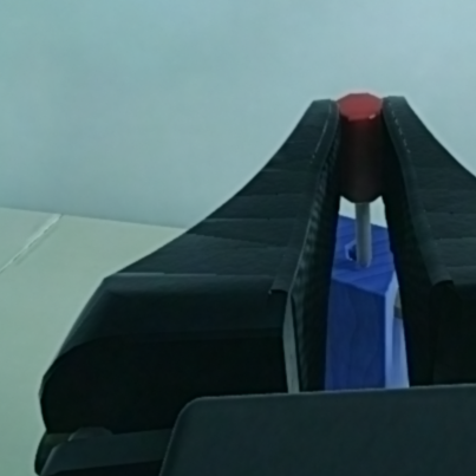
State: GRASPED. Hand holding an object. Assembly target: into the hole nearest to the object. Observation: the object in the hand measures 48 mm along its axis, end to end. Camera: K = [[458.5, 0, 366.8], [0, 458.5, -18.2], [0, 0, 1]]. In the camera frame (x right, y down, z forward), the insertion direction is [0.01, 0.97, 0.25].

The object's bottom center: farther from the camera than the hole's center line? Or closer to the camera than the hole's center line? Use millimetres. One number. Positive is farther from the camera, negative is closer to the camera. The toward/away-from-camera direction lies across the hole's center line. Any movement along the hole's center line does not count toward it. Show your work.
Bottom at (364, 265), hole at (358, 249)
Gap along the axis ≈ 1.2 mm
Pushed straight in, it lands at (364, 269)
Its miss has a component of 19.6 px closer to the camera
Scale that way ≈ 3.01 px/mm
Offset = 19.6 / 3.01 = 6.5 mm
So: -6.5
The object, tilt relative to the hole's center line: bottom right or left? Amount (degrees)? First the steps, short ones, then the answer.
Bottom at (364, 265)
30 mm back along its center line: (361, 167)
If it were straight, that would be at (362, 168)
The difference has a component of 1.2 px left
At about 3.94 px/mm, that's 1.2 / 3.94 = 0.3 mm
Its tail end leans asin(0.3 / 30) = 1° that way, so its bottom points right
So: 1° right
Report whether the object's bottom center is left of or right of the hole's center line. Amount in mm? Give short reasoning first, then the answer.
Bottom at (364, 265), hole at (358, 249)
Gap along the axis ≈ 1.2 mm
Pushed straight in, it lands at (364, 269)
Its miss has a component of 5.6 px right
Scale that way ≈ 3.61 px/mm
Offset = 5.6 / 3.61 = 1.6 mm
So: 1.6 mm right
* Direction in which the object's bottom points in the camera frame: [0.03, 0.97, 0.23]
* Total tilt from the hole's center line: 1°
